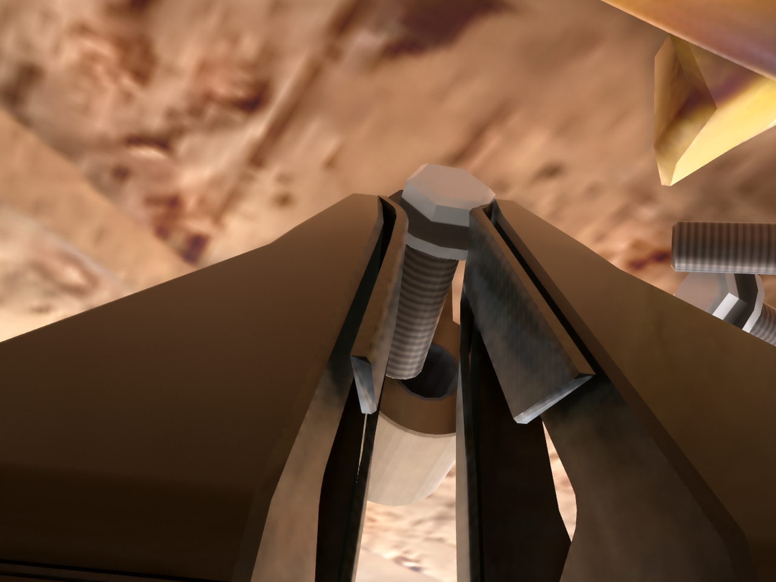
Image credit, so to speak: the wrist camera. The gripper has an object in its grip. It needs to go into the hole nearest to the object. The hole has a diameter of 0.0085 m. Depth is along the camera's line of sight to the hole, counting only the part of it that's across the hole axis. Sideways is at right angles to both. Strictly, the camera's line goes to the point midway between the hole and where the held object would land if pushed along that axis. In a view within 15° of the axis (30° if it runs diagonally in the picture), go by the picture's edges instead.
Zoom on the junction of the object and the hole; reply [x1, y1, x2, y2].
[200, 100, 530, 430]
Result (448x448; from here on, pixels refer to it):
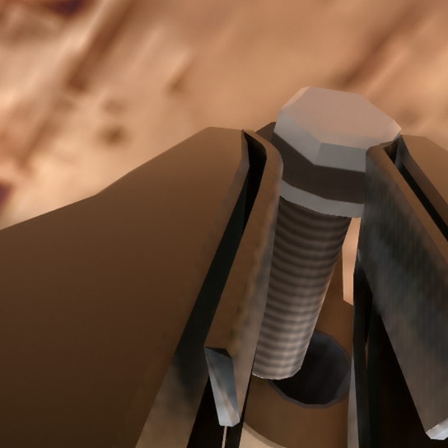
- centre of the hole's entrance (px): (308, 366)
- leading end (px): (264, 359)
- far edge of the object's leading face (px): (275, 341)
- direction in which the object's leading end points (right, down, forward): [-0.24, 0.81, 0.53]
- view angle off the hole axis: 36°
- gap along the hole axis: 2.9 mm
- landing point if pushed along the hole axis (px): (256, 375)
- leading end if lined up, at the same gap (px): (316, 351)

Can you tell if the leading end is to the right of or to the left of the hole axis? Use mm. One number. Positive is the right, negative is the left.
-4.1

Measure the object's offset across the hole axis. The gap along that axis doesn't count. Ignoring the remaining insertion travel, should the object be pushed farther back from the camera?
Yes.

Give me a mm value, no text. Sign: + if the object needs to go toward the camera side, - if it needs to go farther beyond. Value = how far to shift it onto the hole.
-3.6

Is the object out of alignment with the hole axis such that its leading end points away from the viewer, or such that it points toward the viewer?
toward

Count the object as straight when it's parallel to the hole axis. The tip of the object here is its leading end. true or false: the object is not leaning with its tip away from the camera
true
